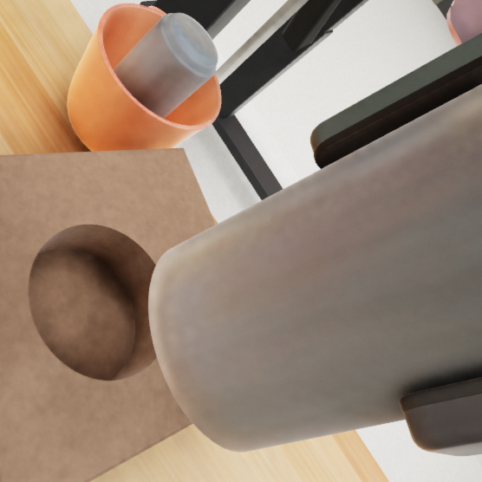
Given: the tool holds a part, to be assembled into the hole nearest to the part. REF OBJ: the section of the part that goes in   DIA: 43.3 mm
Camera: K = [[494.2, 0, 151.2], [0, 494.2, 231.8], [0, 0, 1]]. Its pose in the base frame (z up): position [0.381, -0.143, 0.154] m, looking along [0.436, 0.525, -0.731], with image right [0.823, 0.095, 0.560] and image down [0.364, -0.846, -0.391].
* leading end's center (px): (217, 341)
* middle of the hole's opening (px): (105, 297)
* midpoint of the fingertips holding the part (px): (364, 284)
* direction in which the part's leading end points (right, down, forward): [-0.74, 0.41, 0.54]
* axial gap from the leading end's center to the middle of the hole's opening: 38.4 mm
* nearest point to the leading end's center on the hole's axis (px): (190, 247)
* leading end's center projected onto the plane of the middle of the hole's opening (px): (122, 374)
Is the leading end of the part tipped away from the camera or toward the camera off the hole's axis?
toward
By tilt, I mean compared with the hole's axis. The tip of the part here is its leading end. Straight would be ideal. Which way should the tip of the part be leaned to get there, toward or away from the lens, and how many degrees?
Away from the lens, 15.0°
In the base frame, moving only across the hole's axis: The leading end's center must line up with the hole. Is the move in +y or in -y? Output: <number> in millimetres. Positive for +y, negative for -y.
19.3
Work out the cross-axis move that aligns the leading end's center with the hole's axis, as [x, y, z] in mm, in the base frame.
[-8.5, 19.3, 0.0]
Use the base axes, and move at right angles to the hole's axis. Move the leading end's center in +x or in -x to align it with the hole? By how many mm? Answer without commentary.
-x, 8.5 mm
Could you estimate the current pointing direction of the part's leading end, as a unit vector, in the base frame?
[-0.22, -0.14, -0.97]
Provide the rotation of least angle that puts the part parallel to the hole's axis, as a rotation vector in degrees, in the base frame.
[8, -13, 0]
